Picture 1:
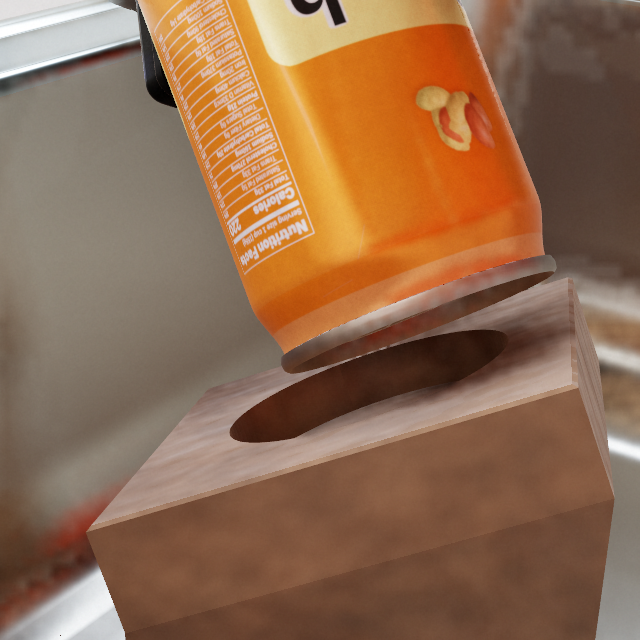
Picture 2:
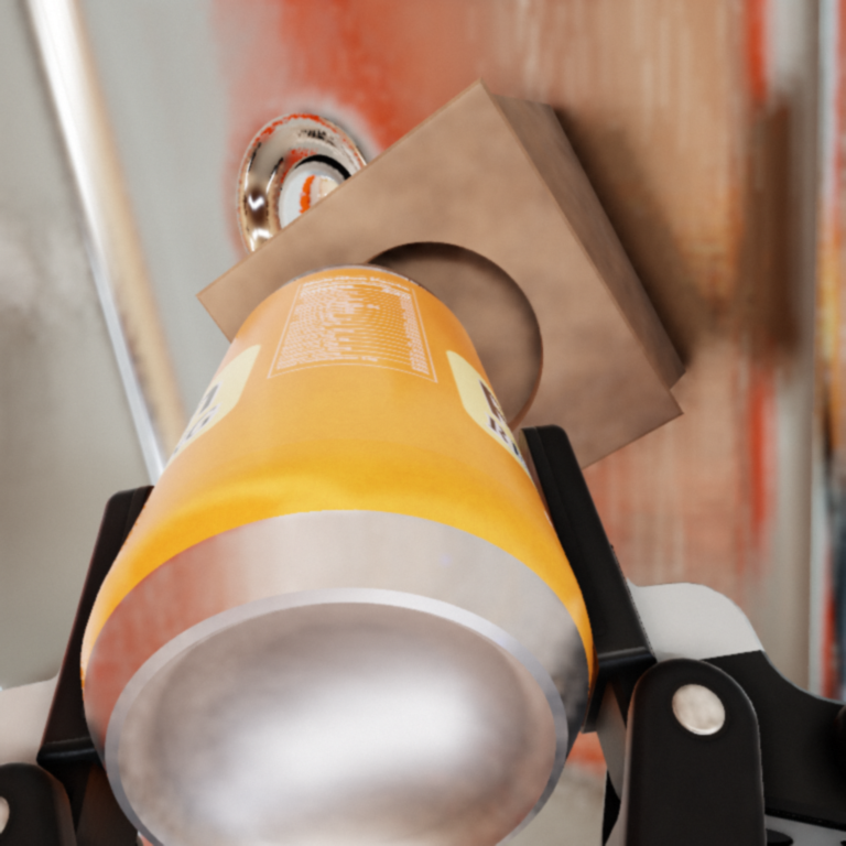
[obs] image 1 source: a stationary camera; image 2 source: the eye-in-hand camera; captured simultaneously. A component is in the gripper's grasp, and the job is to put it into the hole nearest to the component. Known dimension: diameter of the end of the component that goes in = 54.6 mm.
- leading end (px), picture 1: (421, 323)
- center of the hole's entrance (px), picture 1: (367, 383)
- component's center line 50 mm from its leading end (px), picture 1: (325, 72)
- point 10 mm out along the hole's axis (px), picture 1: (350, 334)
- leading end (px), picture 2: (355, 374)
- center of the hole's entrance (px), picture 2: (428, 359)
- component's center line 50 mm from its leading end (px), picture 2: (352, 484)
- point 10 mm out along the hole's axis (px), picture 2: (423, 367)
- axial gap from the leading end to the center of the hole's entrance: 9.4 mm
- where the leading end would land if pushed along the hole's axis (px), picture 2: (363, 365)
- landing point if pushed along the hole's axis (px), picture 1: (437, 371)
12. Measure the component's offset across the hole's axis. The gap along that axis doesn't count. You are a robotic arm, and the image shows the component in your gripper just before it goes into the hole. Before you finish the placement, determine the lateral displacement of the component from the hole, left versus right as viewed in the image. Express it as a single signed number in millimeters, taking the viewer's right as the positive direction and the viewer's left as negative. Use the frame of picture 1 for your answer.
+13.1 mm
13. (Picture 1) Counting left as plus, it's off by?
-13.1 mm
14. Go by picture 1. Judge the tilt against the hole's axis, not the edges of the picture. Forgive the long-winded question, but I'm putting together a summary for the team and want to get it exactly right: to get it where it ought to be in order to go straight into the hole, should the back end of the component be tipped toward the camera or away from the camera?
Toward
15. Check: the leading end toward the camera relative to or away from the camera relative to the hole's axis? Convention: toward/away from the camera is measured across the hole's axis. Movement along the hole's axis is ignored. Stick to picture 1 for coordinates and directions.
toward
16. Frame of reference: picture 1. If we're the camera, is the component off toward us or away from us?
toward us
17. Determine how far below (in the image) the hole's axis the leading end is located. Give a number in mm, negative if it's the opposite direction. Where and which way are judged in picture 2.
2.1
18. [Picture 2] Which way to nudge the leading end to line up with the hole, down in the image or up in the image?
up
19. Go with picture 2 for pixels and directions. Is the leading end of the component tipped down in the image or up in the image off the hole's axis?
up
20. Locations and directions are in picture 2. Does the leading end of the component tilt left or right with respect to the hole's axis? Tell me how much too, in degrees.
left, 11.3°
